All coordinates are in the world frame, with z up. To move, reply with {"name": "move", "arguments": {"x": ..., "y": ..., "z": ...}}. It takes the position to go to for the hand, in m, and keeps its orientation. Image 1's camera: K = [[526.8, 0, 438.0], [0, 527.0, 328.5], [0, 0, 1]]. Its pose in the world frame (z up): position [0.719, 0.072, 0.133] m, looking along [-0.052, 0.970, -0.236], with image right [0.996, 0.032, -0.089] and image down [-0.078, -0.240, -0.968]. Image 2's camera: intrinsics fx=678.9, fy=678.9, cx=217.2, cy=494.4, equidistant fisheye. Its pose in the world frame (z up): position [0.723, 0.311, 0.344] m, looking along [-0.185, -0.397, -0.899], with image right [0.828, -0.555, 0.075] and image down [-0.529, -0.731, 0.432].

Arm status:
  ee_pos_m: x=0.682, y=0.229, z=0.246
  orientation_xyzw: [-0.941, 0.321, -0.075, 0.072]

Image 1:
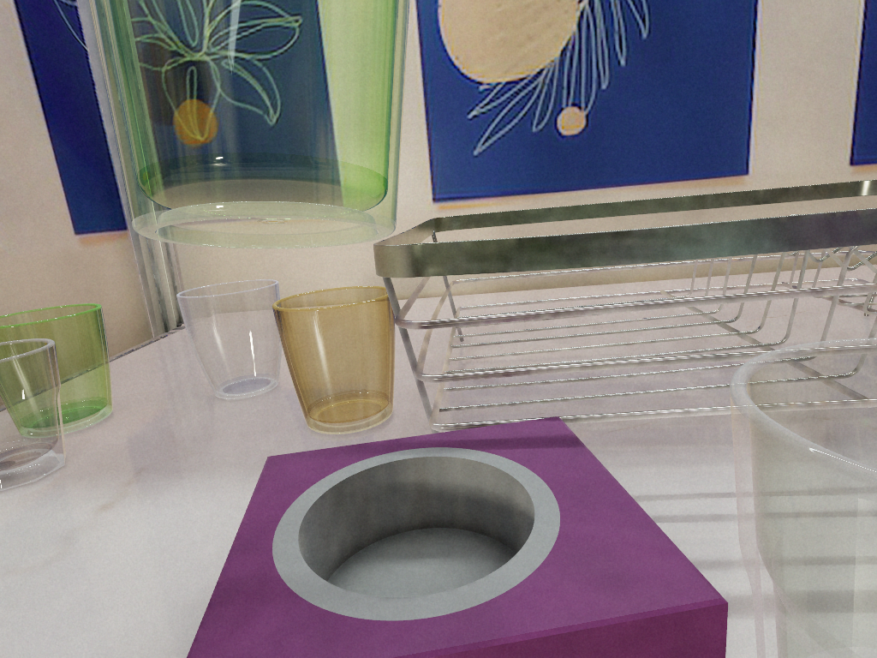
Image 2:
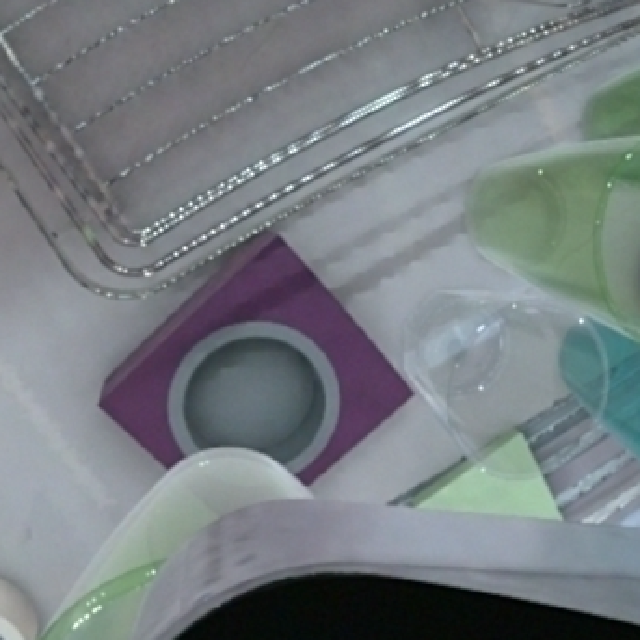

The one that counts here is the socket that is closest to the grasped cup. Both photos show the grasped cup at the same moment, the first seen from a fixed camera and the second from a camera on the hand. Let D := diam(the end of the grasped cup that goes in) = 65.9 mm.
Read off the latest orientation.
[-0.941, 0.321, -0.075, 0.072]

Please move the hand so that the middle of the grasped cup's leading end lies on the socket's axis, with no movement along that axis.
{"name": "move", "arguments": {"x": 0.709, "y": 0.234, "z": 0.246}}
